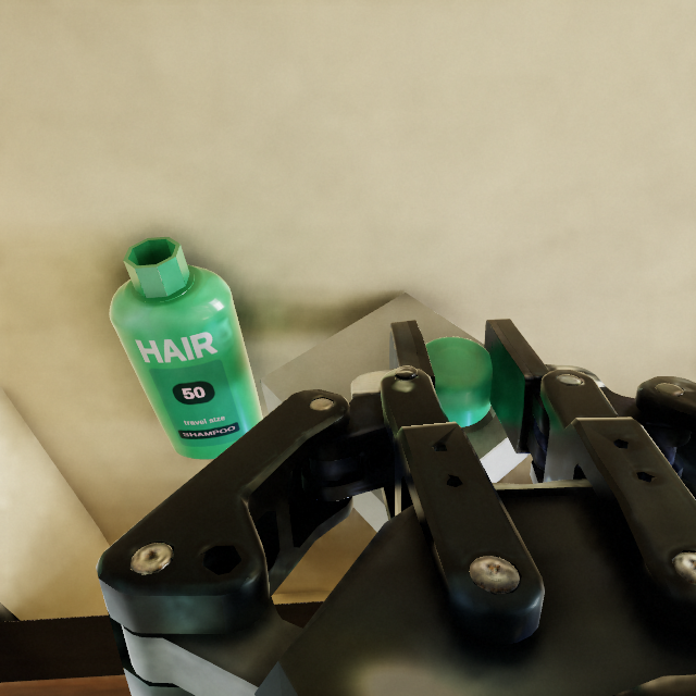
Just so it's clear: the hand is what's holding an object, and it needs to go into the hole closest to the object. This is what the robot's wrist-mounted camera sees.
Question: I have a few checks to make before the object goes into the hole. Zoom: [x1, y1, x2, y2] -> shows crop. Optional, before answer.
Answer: [340, 330, 530, 520]
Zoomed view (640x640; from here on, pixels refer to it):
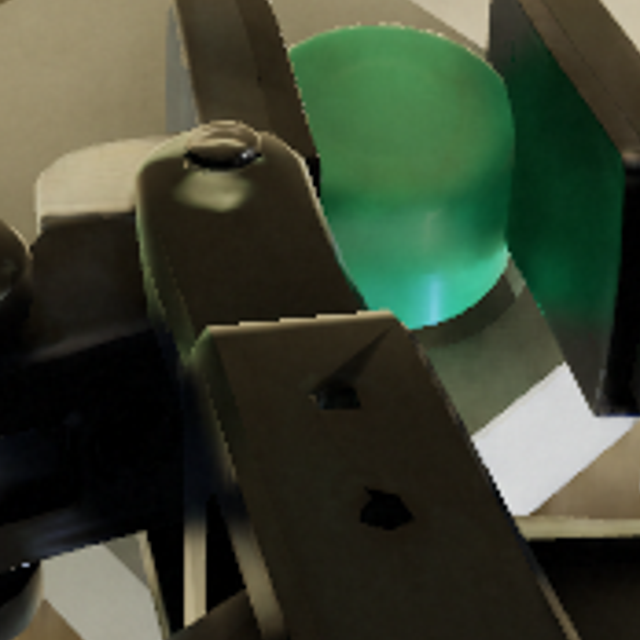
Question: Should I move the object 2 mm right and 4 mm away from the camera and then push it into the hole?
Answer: Yes. It's already straight, so go ahead.
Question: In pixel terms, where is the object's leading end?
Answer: (373, 230)
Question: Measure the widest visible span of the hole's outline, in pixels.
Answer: 268 px
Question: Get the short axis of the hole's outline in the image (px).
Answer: 199 px
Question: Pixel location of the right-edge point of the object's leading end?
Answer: (510, 242)
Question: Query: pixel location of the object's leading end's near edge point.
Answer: (364, 334)
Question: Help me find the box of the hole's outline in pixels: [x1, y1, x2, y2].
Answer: [260, 150, 528, 351]
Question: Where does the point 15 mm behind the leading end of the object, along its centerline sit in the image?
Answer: (381, 108)
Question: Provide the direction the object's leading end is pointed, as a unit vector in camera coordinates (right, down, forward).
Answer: [0.07, 0.73, 0.68]
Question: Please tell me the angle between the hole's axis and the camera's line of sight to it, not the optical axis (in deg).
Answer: 41°
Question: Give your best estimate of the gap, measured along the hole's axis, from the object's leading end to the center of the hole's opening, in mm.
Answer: 7 mm
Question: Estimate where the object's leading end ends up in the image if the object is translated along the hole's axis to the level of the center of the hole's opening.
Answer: (369, 280)
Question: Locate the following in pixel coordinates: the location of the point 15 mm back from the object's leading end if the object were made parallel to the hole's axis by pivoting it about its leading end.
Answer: (382, 110)
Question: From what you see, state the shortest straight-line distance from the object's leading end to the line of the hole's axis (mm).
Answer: 5 mm
